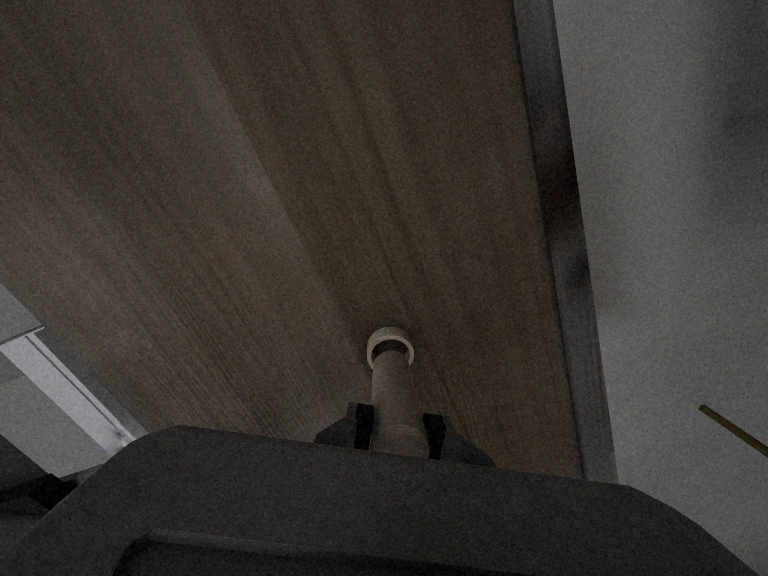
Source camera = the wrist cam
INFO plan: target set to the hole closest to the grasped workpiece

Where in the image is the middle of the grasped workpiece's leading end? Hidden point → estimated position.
(390, 367)
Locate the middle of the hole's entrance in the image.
(390, 356)
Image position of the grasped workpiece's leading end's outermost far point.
(392, 383)
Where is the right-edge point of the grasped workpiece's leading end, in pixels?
(409, 365)
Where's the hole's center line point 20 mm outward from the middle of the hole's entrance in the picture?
(391, 371)
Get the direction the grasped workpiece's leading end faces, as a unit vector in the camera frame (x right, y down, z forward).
[-0.02, -0.19, 0.98]
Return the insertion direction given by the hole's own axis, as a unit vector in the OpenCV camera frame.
[-0.04, -0.37, 0.93]
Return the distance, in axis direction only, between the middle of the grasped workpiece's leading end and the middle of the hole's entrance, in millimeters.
10.4
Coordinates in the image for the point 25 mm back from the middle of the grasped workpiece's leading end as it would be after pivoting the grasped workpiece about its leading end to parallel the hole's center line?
(393, 388)
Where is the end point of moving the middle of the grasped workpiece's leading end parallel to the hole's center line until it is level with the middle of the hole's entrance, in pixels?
(390, 359)
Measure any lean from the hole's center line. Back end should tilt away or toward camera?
away
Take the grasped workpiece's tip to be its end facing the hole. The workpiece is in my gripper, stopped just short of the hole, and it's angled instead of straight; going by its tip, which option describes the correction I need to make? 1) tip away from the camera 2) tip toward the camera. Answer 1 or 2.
2
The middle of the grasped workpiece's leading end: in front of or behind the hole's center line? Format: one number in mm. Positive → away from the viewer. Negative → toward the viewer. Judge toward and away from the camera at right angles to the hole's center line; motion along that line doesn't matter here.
3.2
